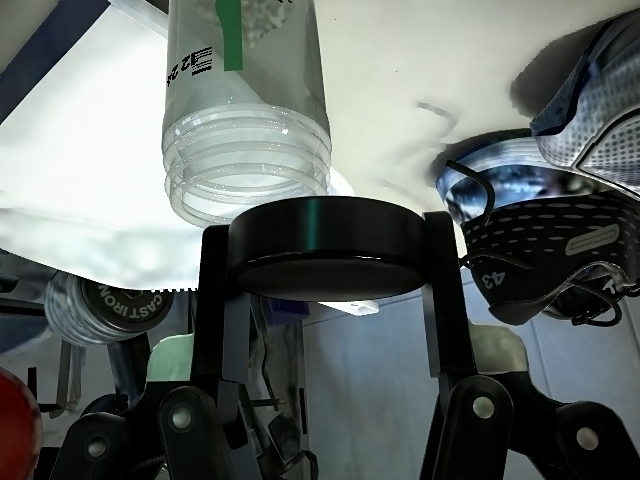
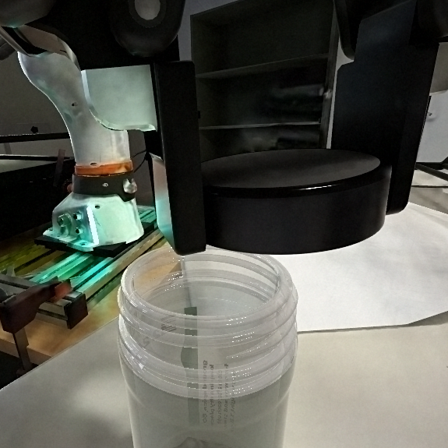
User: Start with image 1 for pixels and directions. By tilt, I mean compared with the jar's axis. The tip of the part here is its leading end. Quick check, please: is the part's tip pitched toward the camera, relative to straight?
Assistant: Yes
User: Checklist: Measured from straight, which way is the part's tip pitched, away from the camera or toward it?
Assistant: The tip is pitched 2° toward the camera.
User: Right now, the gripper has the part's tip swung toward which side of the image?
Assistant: Right
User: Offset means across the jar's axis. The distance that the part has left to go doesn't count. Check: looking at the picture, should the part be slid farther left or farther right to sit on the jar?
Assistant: Farther left
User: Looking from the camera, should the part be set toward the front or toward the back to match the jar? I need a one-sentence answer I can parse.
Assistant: It should be set toward the back.
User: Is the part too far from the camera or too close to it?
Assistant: Too close to the camera, by 7.2 mm.
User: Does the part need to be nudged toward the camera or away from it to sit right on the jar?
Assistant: Away from it
